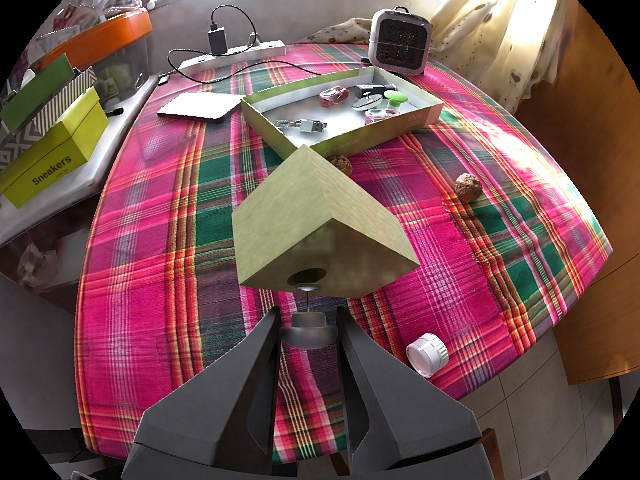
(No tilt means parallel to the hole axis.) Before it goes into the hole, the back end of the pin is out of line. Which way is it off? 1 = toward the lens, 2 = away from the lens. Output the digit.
2

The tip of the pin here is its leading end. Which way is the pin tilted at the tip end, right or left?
Right
